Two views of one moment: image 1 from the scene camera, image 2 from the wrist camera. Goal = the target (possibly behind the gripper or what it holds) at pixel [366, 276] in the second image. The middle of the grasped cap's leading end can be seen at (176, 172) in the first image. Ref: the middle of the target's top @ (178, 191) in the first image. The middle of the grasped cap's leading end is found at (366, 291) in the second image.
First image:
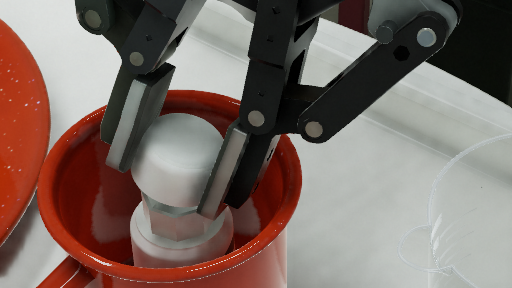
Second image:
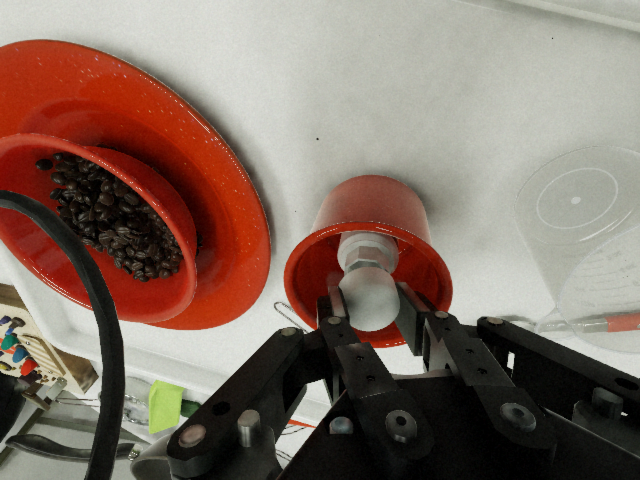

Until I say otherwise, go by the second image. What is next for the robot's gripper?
Swing the grasped cap's tail end 14° left and 7° to the far side, pivoting on its leading end. Shift the grasped cap 1.4 mm to the near side. Then push it straight on.
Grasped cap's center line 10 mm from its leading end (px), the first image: (182, 152)
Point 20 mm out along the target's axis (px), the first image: (174, 150)
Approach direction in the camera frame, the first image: [0.03, 0.72, 0.69]
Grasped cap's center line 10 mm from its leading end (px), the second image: (369, 303)
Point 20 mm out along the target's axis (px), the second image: (363, 301)
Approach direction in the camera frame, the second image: [0.19, -0.56, 0.81]
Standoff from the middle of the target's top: 10.8 mm
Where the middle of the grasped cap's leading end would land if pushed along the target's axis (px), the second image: (367, 278)
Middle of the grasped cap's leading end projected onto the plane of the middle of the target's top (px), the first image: (178, 194)
